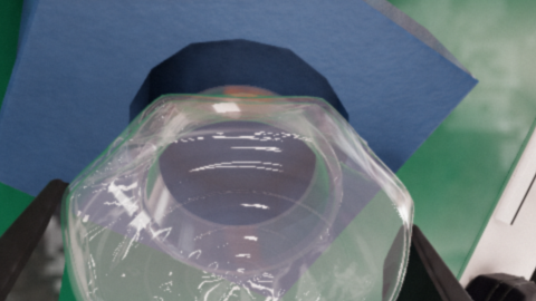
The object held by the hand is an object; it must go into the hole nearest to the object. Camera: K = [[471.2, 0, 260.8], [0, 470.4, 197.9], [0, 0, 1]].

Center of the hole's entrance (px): [238, 150]
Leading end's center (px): [238, 163]
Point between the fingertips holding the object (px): [246, 227]
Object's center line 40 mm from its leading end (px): [240, 274]
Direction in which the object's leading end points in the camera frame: [-0.05, -0.57, 0.82]
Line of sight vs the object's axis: 30.3°
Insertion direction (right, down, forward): [0.01, -0.57, 0.82]
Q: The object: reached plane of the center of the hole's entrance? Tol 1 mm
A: No
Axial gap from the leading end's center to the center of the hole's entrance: 7.1 mm
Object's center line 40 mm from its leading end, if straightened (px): [226, 276]
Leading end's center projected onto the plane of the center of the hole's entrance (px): [239, 150]
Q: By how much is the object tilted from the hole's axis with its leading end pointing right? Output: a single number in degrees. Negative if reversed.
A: -3.4
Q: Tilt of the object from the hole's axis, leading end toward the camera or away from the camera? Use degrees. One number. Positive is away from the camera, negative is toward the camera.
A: 1.0
